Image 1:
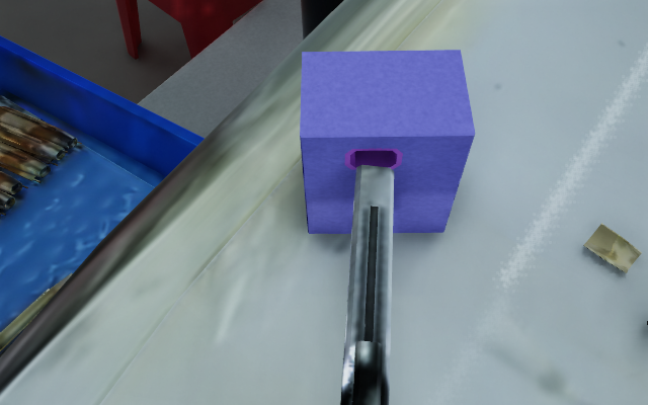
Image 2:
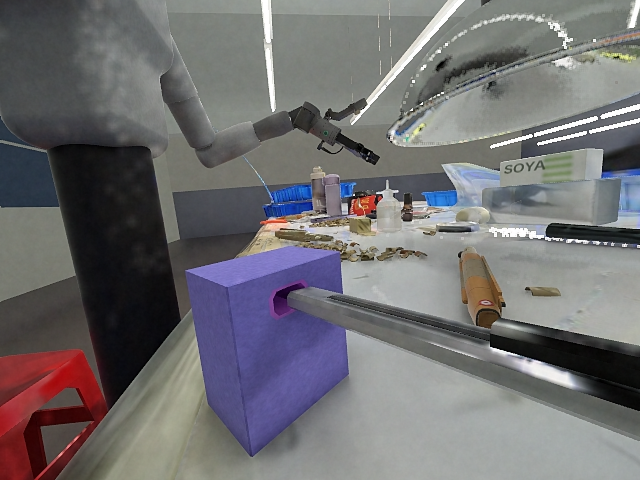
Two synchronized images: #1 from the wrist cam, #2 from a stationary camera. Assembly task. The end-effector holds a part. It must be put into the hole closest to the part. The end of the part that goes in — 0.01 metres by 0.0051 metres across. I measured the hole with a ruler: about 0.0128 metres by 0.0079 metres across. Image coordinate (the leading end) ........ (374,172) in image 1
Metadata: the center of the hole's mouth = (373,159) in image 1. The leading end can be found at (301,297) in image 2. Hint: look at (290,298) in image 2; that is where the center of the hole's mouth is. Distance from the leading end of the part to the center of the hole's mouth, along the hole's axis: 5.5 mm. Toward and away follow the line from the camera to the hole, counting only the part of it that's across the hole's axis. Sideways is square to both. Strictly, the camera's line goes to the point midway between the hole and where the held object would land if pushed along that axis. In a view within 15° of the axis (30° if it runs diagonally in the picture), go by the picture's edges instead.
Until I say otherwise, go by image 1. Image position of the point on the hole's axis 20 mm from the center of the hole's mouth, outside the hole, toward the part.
(376,221)

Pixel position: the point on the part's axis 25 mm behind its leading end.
(371,252)

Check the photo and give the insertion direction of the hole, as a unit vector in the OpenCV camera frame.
[0.00, -0.85, 0.53]

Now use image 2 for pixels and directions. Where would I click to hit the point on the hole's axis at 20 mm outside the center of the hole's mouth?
(338,314)

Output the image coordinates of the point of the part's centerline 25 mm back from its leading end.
(365,316)

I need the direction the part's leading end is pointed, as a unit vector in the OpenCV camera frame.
[-0.64, -0.01, 0.77]

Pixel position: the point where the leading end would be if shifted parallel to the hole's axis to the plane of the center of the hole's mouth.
(289,293)

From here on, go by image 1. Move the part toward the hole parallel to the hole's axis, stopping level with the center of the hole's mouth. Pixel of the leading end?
(373,155)

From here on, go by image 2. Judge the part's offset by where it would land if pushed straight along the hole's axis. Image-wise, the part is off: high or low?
High

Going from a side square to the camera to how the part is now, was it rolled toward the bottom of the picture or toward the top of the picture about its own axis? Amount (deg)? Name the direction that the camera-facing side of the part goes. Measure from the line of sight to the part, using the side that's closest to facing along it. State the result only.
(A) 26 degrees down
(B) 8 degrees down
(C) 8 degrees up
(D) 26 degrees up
A

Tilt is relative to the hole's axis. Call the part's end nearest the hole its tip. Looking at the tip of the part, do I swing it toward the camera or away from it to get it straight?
Toward

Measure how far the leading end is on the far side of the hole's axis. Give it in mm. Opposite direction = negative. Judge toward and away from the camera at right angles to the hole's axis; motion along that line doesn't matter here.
-0.8

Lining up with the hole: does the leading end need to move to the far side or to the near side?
far side
